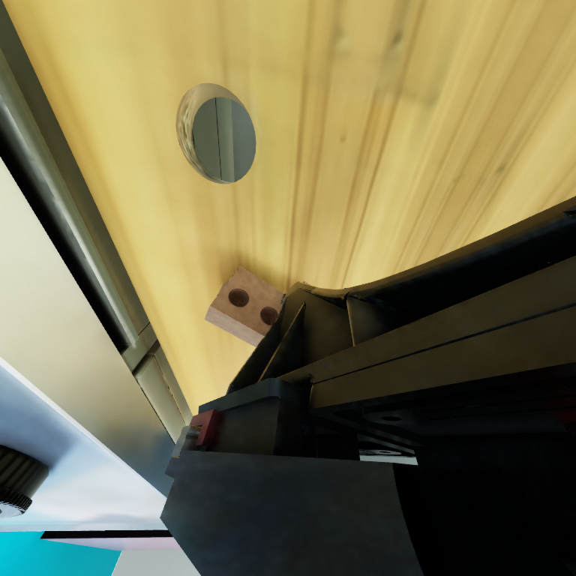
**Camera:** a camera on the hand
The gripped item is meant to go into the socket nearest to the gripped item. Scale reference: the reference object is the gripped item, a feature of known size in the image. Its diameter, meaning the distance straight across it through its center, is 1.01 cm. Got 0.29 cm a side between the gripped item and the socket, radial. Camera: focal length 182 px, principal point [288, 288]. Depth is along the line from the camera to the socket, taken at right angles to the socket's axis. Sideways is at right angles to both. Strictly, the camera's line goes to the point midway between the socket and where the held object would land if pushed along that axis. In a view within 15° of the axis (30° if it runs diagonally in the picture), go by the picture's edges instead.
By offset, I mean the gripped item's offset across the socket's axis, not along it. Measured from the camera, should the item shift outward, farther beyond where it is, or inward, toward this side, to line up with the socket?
Inward

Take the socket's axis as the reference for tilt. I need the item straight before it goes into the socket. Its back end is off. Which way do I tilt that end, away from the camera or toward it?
Toward the camera.

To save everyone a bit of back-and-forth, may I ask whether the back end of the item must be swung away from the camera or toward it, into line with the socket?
Toward

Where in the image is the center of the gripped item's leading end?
[282, 305]

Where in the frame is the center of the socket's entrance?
[269, 315]

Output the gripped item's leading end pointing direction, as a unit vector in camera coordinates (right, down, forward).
[-0.61, 0.60, 0.52]

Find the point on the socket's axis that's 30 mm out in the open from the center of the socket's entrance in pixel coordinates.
[288, 298]

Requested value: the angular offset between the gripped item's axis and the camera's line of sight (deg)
53°

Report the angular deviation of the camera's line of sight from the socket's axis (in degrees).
33°

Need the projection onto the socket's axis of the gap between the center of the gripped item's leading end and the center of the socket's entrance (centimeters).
1.4 cm

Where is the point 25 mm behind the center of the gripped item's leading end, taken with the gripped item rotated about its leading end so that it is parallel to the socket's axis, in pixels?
[299, 288]

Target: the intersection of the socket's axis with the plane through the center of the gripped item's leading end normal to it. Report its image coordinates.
[277, 308]

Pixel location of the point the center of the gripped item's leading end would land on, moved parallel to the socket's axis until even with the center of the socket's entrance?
[274, 312]
